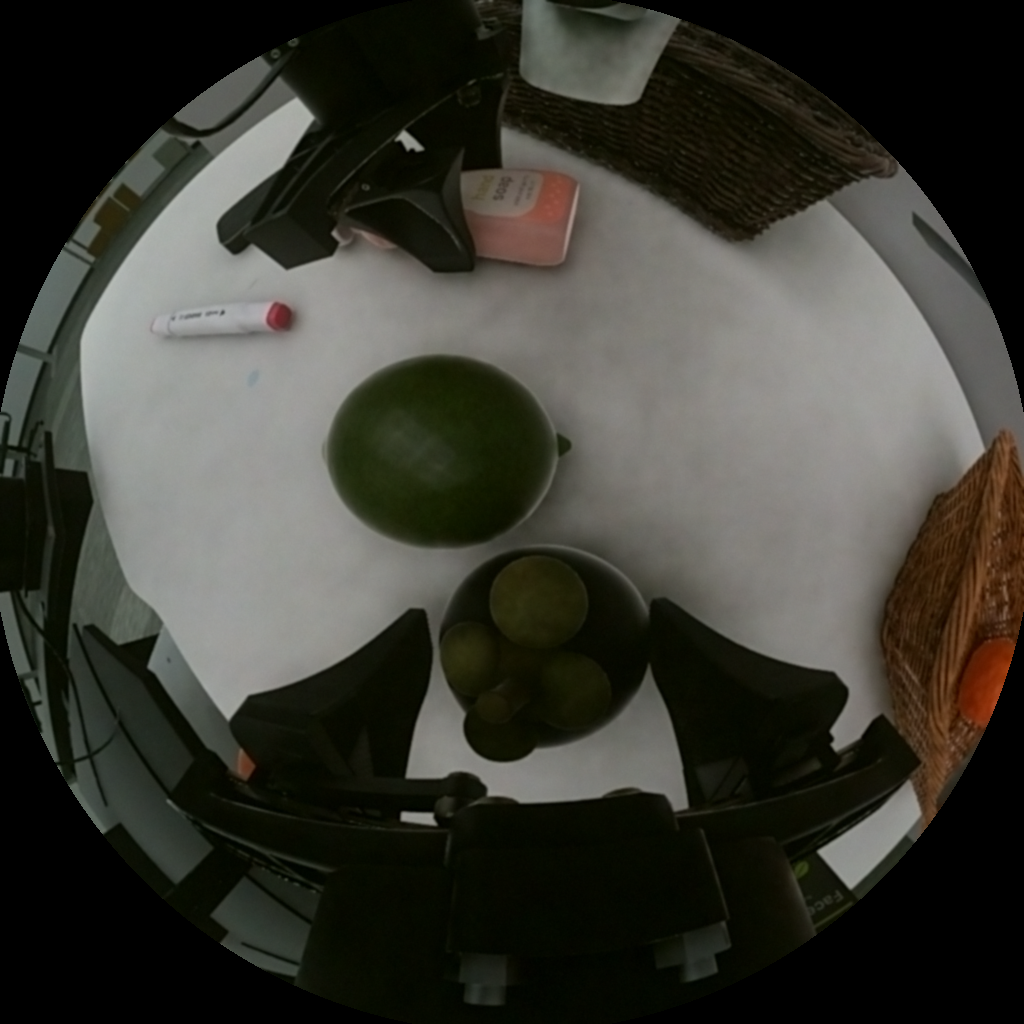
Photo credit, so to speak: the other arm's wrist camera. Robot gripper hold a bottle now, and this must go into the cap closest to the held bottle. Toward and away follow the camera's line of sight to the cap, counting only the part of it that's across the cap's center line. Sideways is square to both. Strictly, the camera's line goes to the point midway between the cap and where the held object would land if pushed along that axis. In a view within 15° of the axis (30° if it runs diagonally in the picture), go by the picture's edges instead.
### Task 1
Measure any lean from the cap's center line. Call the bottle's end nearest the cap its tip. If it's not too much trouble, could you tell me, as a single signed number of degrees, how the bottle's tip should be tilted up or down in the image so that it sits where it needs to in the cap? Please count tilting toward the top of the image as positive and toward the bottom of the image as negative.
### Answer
-8°

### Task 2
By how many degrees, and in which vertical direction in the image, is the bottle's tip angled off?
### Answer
8° up

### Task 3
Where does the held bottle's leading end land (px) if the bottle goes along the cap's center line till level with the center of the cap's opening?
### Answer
[345, 219]

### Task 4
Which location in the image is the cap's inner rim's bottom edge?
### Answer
[348, 240]

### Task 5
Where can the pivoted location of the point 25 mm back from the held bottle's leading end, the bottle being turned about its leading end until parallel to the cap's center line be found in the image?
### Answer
[402, 205]

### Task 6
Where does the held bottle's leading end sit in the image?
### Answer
[357, 216]

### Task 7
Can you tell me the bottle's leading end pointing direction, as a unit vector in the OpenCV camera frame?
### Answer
[-0.97, -0.22, 0.05]

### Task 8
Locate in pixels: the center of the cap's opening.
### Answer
[344, 219]

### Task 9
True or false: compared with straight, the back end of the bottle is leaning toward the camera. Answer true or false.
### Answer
true

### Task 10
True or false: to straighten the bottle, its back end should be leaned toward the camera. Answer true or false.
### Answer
false

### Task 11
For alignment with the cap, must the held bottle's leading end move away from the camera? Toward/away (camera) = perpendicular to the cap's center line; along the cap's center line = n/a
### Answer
No

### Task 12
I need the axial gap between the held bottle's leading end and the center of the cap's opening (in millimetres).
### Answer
7.2
